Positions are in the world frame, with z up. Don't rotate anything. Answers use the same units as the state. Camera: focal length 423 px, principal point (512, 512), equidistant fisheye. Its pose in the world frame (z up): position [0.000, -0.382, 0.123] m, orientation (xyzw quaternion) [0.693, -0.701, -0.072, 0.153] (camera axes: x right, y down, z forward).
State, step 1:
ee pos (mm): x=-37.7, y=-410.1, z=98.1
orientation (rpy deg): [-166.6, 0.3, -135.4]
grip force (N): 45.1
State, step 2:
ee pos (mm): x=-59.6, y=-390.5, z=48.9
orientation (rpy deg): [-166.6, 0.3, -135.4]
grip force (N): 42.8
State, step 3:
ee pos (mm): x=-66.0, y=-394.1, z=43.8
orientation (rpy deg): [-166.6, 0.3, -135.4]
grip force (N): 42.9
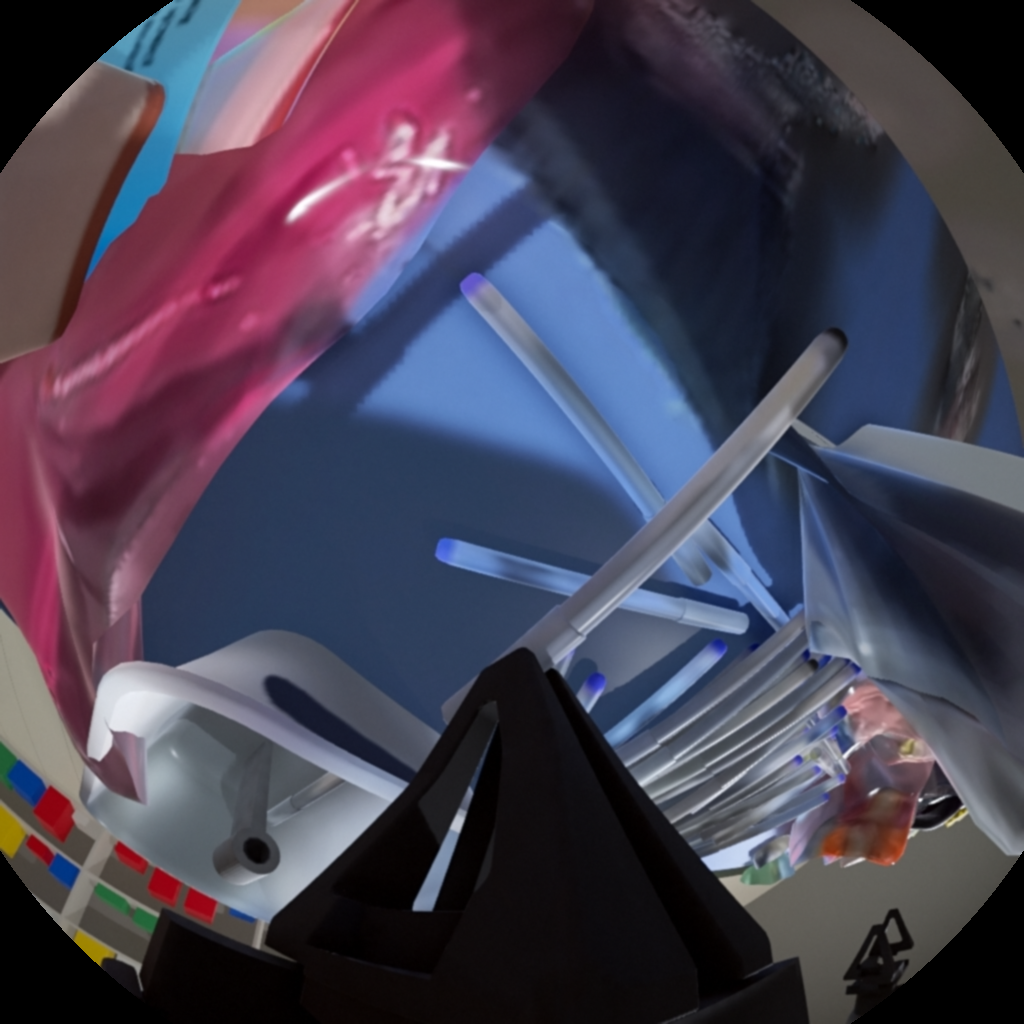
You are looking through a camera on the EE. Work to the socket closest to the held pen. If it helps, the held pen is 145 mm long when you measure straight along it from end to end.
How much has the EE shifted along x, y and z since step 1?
x=-28.3, y=16.0, z=-54.3
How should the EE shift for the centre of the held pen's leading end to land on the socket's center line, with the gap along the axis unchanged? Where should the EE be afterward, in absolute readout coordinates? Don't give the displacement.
x=-64.0, y=-392.1, z=47.9
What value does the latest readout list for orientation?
[-166.6, 0.3, -135.4]
